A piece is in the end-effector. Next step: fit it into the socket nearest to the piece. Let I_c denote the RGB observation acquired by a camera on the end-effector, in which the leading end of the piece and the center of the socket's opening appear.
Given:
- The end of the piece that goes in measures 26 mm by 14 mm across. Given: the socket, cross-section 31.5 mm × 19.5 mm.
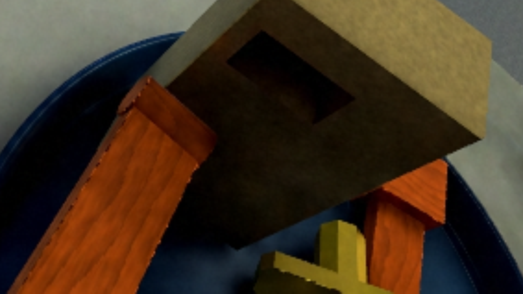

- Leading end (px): (177, 106)
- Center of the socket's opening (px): (288, 79)
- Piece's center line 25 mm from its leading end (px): (139, 174)
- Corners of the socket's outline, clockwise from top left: (225, 61), (262, 29), (356, 98), (312, 125)
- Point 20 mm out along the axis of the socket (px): (267, 135)
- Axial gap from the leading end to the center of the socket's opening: 11.8 mm
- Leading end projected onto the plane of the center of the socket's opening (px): (192, 76)
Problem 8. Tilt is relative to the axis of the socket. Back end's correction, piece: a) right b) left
a
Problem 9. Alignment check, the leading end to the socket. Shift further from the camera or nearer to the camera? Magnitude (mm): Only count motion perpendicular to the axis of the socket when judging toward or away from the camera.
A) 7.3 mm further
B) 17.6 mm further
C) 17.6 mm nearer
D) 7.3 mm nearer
C
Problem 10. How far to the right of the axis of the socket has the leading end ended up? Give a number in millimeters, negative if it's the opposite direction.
-25.4
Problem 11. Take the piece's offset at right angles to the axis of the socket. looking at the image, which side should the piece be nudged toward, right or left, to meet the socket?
right
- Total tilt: 2°
